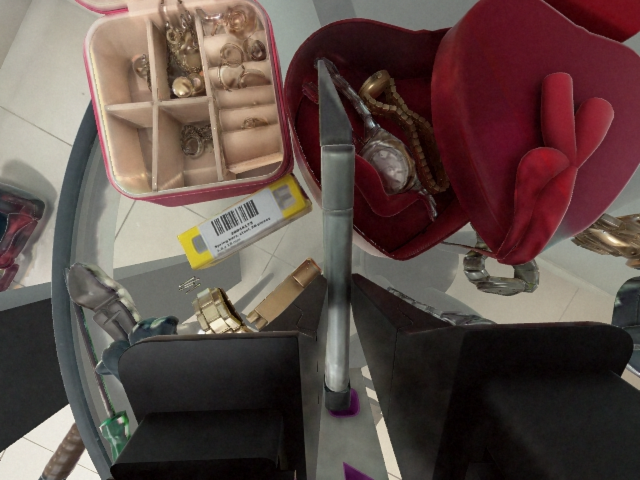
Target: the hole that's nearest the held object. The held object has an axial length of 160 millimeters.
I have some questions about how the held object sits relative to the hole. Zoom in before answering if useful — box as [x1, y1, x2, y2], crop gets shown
[290, 330, 410, 450]
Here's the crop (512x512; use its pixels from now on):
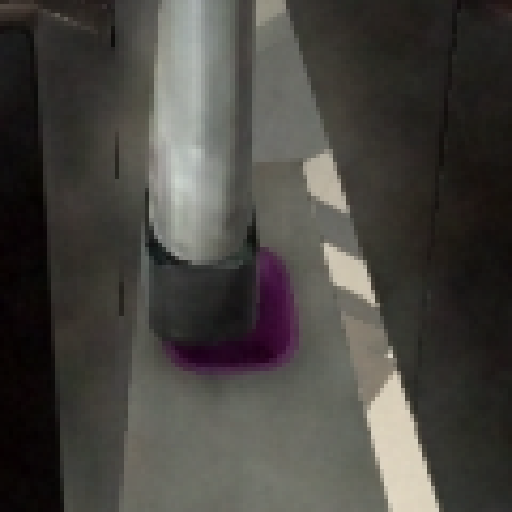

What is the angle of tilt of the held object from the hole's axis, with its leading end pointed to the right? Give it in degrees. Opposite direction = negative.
-1

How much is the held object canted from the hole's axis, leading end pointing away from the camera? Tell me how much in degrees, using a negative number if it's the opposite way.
-1
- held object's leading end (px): (199, 296)
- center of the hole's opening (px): (227, 305)
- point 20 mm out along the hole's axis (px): (225, 195)
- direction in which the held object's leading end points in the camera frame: [0.02, 0.94, 0.33]
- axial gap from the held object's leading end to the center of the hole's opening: 1.8 mm
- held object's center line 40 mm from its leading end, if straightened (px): (193, 60)
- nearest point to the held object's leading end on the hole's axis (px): (226, 296)
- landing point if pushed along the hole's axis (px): (200, 306)
